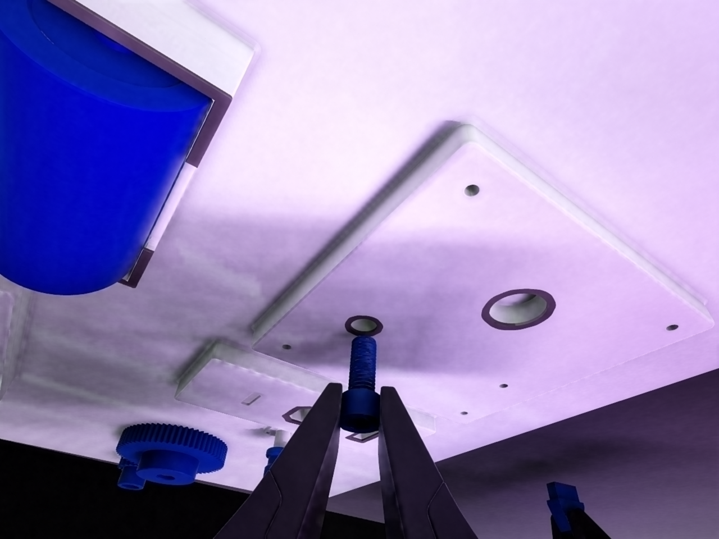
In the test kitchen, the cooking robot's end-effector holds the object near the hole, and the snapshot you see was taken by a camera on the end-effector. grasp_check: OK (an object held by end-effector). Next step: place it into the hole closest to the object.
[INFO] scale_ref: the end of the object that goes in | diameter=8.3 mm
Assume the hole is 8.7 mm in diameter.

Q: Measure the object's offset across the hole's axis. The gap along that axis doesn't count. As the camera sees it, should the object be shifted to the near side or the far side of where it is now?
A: the near side
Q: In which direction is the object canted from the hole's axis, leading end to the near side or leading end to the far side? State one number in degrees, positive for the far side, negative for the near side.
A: 3.8
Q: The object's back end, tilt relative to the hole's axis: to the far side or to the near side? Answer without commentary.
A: near side
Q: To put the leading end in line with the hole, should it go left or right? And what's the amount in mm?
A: 0.4 mm left
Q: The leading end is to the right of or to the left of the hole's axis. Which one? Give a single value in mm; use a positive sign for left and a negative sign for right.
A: -0.4
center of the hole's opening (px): (363, 326)
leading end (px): (364, 342)
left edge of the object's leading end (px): (351, 342)
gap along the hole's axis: 4.3 mm
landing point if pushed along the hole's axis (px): (364, 331)
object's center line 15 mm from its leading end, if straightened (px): (362, 384)
